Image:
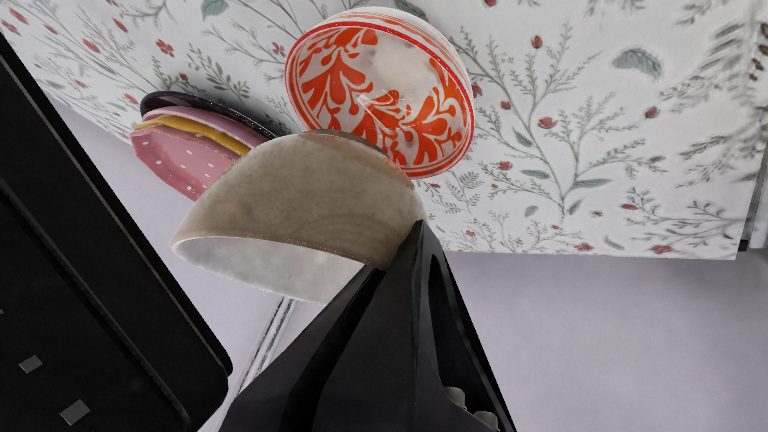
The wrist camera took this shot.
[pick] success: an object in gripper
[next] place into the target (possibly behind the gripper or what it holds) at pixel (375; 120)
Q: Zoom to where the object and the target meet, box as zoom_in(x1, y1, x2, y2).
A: zoom_in(120, 0, 530, 410)
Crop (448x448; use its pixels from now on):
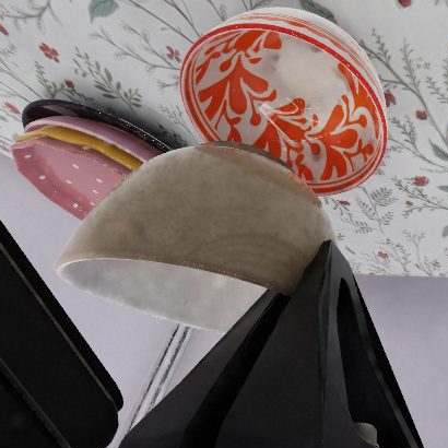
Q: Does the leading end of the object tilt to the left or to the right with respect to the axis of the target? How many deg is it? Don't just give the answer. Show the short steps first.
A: Leading end at [242, 181]
50 mm back along its center line: [218, 276]
If it were straight, that would be at [199, 270]
The difference has a component of 18.9 px to the right
At about 2.32 px/mm, that's 18.9 / 2.32 = 8.1 mm
Its tail end leans asin(8.1 / 50) = 9° that way, so its leading end points to the left
So: 9° left
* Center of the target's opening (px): [279, 132]
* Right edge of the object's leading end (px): [298, 199]
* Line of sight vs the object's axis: 59°
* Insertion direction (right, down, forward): [0.32, -0.85, 0.42]
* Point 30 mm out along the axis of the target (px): [259, 175]
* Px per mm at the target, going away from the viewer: 1.2
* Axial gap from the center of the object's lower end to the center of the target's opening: 36.2 mm
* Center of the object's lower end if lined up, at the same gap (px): [255, 184]
